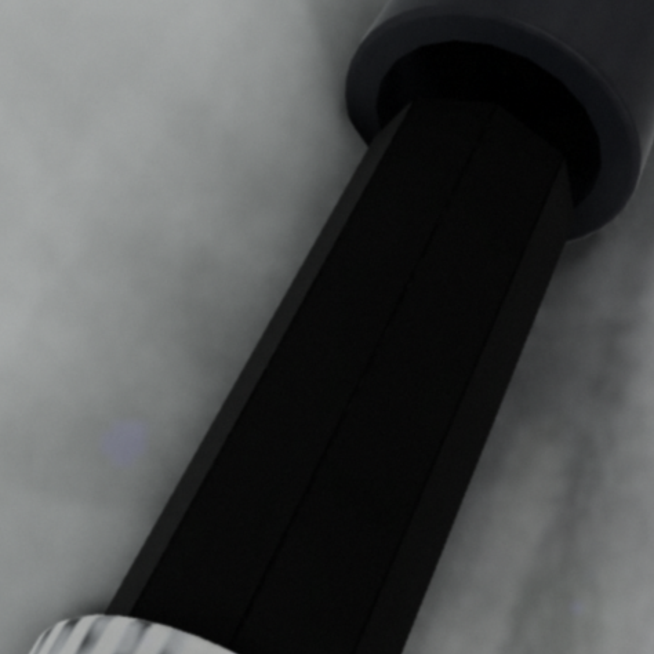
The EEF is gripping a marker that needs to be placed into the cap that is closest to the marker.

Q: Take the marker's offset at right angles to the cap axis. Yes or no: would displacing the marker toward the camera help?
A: Yes
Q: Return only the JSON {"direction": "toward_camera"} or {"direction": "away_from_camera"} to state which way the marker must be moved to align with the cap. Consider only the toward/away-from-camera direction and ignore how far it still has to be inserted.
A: {"direction": "toward_camera"}
